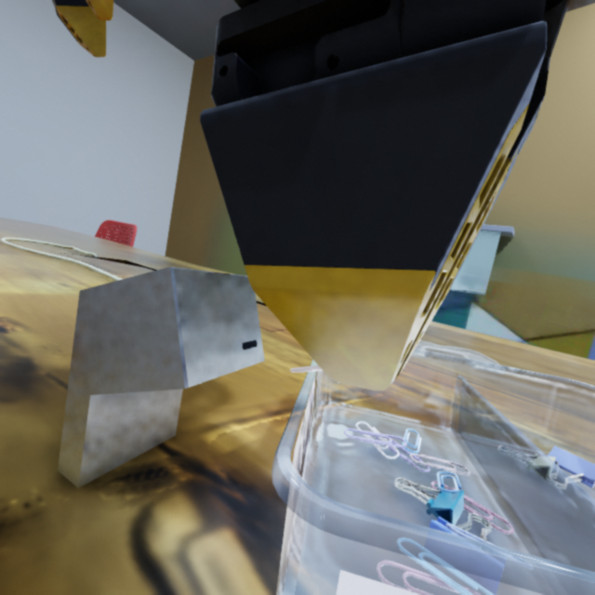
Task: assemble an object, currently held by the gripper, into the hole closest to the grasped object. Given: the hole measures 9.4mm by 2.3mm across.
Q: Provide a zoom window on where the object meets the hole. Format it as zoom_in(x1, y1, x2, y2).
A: zoom_in(200, 320, 340, 460)
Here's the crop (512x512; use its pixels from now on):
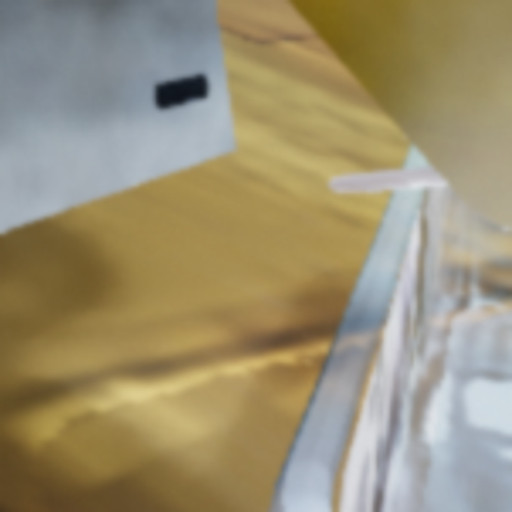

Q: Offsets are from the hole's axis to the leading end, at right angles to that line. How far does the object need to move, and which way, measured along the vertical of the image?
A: 9.4 mm toward the top

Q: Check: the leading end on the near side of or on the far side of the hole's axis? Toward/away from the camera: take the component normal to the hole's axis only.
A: Near side

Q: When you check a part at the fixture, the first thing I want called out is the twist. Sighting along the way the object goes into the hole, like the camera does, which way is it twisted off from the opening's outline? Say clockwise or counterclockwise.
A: clockwise

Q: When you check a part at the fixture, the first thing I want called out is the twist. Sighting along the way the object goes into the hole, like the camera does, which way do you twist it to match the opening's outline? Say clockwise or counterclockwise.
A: counterclockwise

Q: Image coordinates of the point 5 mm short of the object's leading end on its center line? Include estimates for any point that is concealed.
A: [389, 180]

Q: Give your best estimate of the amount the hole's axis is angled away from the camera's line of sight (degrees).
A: 57.4°

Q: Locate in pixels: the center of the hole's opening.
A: [182, 91]

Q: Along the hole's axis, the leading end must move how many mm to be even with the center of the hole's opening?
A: 17.0 mm

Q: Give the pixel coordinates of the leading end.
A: [335, 186]

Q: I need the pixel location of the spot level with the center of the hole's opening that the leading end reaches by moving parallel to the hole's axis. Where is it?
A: [160, 200]

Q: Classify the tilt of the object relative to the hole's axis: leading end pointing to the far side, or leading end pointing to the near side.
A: Far side

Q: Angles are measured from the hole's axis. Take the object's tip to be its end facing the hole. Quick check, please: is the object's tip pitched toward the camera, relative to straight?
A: No

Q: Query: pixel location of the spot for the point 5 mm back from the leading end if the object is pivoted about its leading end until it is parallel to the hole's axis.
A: [391, 181]

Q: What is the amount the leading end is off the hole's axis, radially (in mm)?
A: 10.6 mm
